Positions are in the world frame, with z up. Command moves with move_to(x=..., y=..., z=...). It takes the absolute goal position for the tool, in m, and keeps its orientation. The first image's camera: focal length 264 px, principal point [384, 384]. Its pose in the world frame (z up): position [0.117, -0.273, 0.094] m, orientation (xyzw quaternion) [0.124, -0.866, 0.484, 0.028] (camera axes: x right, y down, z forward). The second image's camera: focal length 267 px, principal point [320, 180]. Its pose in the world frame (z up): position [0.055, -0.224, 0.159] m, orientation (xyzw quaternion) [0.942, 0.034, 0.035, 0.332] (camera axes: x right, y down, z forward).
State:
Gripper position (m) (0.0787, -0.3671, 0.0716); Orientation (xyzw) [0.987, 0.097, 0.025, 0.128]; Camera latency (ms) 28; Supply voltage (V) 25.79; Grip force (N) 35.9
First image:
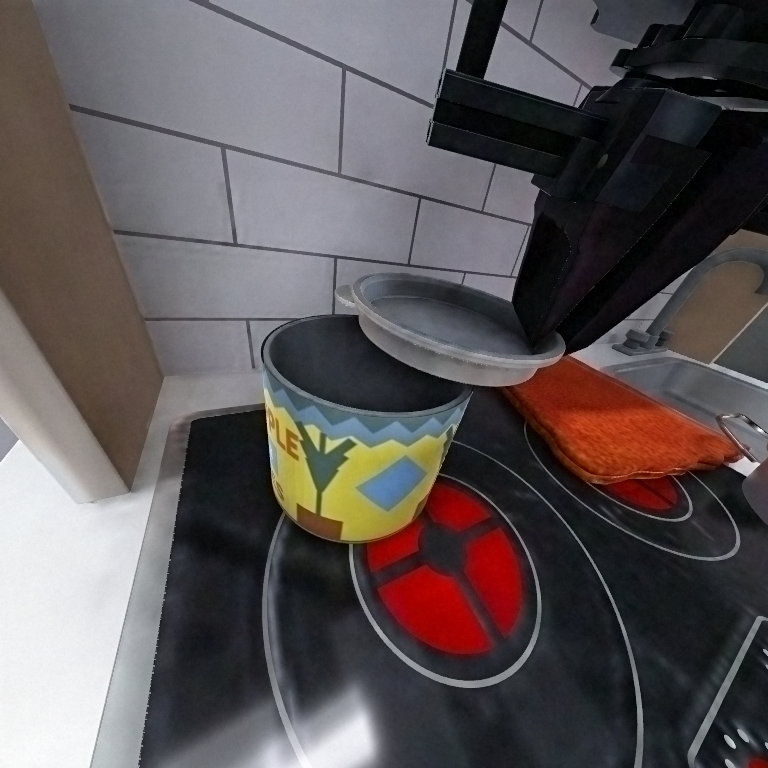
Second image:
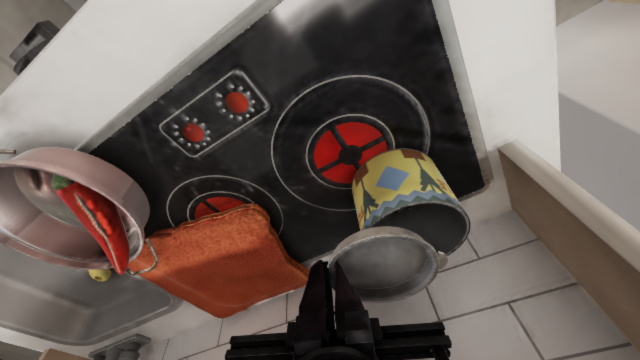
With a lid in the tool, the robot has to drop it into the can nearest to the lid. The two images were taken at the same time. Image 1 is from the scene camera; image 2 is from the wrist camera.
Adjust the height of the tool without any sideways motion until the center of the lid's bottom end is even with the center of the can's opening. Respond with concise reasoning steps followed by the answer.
Now at (0.0787, -0.3671, 0.0716)
Move by (0.0000, 0.0000, -0.0060)
x: 0.0787 + 0.0000 = 0.0787
y: -0.3671 + 0.0000 = -0.3671
z: 0.0716 - 0.0060 = 0.0656
=> move_to(x=0.0787, y=-0.3671, z=0.0656)
